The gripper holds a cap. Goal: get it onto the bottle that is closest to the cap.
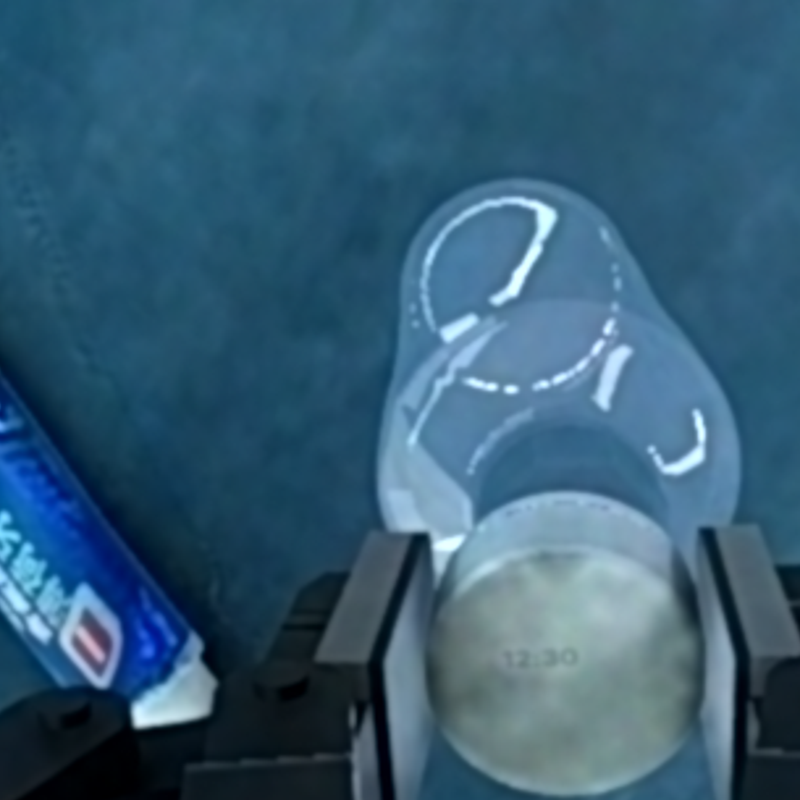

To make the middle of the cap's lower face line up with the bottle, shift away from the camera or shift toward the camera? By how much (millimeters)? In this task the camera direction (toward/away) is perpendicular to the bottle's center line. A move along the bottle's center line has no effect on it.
Toward, 1.8 mm
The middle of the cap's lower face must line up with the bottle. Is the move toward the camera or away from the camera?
Toward
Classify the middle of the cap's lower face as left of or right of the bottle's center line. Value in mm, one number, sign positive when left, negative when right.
2.6
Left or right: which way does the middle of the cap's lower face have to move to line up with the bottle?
Right
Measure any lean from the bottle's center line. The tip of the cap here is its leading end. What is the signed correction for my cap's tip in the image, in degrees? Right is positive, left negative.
-5°
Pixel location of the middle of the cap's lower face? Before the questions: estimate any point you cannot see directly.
(566, 612)
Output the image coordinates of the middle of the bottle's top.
(575, 545)
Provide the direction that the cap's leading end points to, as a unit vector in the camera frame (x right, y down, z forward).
[0.01, -0.29, 0.96]
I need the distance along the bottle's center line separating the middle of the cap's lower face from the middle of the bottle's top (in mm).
15.8 mm
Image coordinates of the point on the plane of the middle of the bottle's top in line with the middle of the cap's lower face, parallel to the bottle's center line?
(558, 561)
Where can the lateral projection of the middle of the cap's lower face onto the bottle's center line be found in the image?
(585, 595)
